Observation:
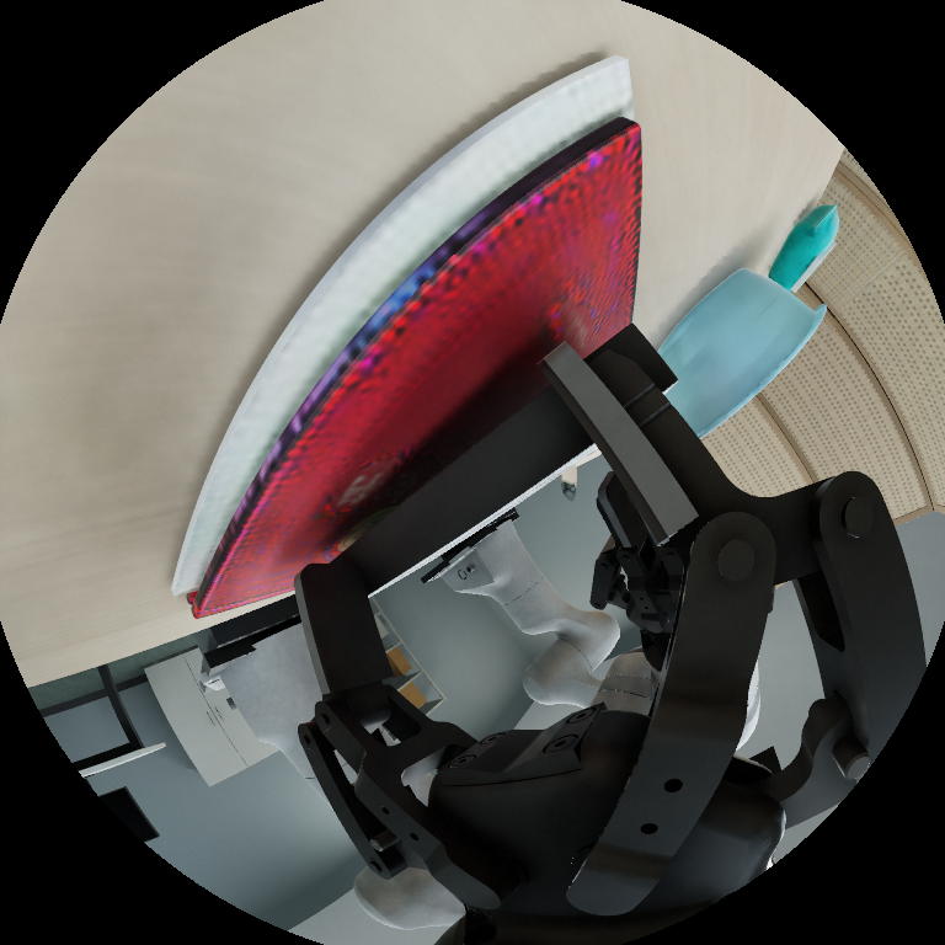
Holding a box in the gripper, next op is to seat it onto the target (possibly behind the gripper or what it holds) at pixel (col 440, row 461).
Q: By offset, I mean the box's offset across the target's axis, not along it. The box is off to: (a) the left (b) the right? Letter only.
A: b

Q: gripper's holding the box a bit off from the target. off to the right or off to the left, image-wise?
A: to the right

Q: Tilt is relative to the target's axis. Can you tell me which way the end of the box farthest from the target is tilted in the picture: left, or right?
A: Left

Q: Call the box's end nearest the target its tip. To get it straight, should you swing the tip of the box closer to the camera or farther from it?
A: farther
